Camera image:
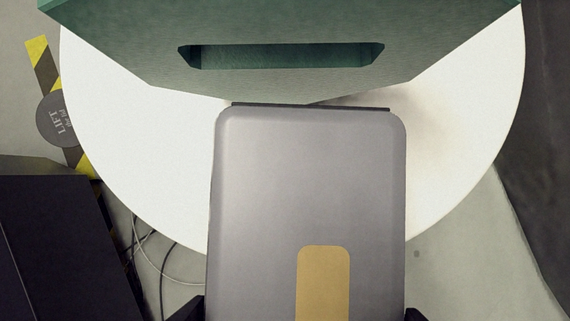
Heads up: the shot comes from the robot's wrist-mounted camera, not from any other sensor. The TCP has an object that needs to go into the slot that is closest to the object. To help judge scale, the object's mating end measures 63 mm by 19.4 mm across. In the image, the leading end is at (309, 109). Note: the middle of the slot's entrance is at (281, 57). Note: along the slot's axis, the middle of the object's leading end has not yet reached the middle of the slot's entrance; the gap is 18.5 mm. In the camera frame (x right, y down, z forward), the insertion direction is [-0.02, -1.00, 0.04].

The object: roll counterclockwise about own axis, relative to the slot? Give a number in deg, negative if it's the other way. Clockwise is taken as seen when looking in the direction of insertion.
+1

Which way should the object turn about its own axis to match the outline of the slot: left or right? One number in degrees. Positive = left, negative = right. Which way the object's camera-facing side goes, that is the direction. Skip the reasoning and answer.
-1

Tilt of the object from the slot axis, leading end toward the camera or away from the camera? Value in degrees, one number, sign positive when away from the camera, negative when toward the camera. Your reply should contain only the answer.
+2

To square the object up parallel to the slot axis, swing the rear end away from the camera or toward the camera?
Away

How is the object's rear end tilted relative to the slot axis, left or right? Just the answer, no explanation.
Left

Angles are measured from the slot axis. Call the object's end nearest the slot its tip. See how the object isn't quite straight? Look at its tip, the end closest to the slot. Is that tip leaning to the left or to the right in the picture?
Right

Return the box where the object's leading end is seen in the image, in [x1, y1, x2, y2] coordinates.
[228, 100, 393, 116]

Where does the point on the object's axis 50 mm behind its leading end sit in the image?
(304, 256)

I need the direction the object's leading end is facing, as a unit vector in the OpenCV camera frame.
[0.04, -1.00, 0.07]

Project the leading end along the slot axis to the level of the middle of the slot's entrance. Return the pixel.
(307, 56)
